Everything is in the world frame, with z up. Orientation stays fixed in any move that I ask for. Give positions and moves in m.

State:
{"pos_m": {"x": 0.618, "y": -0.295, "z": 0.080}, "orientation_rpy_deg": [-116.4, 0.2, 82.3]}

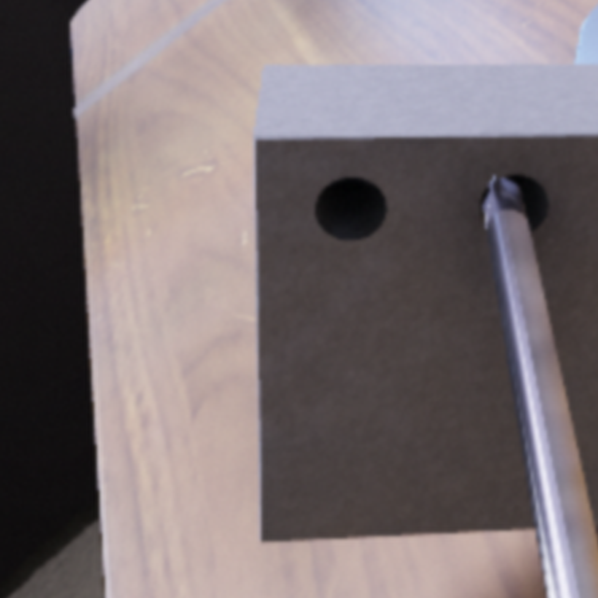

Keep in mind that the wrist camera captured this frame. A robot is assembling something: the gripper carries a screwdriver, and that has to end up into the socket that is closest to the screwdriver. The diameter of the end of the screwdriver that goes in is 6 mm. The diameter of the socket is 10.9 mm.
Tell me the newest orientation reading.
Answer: [-116.4, 0.2, 82.3]
